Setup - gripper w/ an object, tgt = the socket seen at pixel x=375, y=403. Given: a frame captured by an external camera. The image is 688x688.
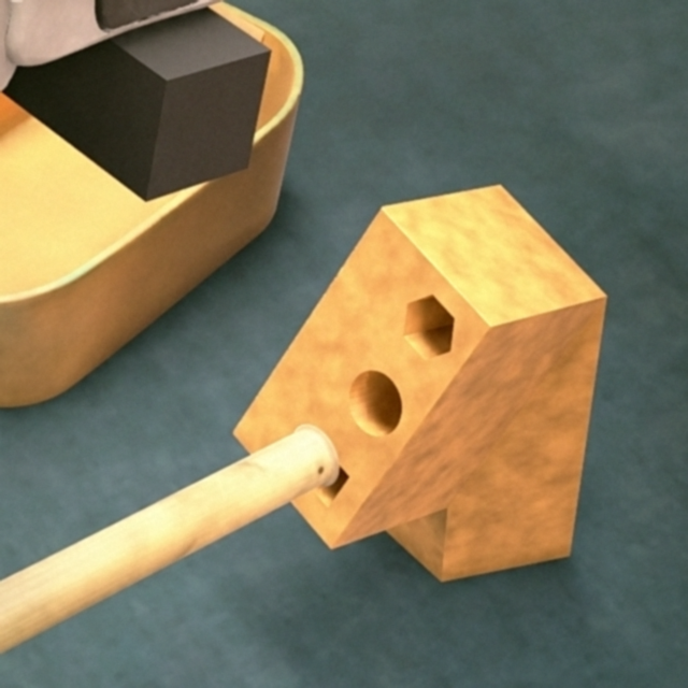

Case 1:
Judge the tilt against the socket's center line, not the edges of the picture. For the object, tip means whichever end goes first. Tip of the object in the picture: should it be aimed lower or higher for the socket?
lower
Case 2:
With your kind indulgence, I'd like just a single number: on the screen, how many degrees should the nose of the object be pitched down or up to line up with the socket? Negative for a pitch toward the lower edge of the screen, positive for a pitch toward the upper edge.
-8°
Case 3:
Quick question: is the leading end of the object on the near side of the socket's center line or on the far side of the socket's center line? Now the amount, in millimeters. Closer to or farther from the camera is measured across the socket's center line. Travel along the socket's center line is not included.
6.2 mm to the far side
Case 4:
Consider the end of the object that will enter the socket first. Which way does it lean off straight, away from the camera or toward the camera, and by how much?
Toward the camera, 10°
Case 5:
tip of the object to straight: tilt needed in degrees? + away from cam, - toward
+10°
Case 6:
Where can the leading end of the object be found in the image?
(315, 455)
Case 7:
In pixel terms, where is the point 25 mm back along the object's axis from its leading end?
(245, 491)
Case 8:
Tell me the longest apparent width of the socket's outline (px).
67
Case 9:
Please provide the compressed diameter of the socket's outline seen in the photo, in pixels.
51
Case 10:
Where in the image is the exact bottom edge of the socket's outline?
(385, 435)
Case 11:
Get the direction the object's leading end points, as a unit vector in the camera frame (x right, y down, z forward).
[0.70, -0.33, 0.64]
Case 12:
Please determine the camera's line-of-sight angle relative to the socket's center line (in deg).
40
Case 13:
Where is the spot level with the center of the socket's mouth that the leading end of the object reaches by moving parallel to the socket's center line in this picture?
(367, 439)
